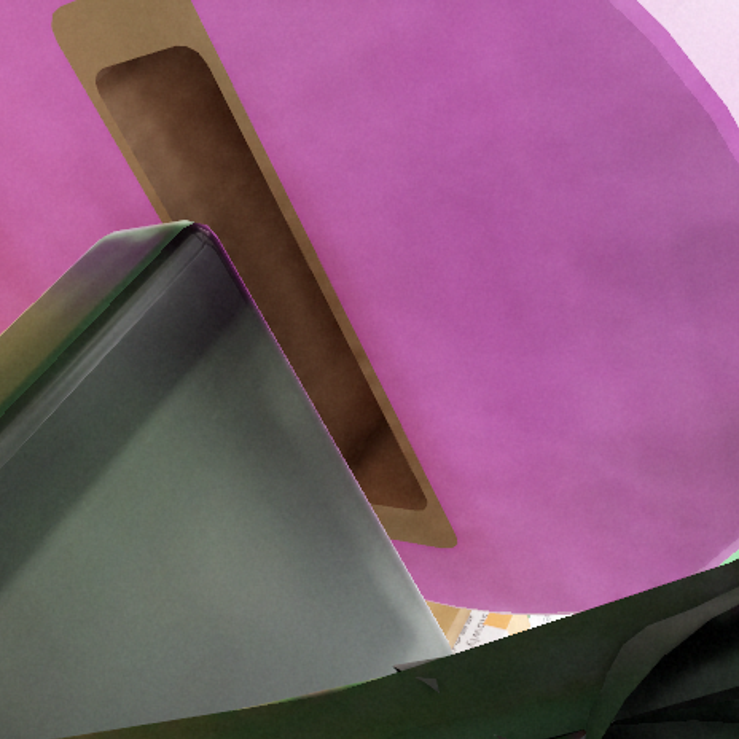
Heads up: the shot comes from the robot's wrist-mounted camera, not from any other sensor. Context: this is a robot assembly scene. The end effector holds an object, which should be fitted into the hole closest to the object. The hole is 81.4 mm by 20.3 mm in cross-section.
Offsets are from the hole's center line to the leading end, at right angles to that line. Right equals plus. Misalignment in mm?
15.2 mm
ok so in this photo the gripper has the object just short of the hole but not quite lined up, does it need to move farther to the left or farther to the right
farther to the left
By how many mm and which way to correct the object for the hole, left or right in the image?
15.2 mm left
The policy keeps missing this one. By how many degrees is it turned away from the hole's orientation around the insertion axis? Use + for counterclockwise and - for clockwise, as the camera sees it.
1.9°
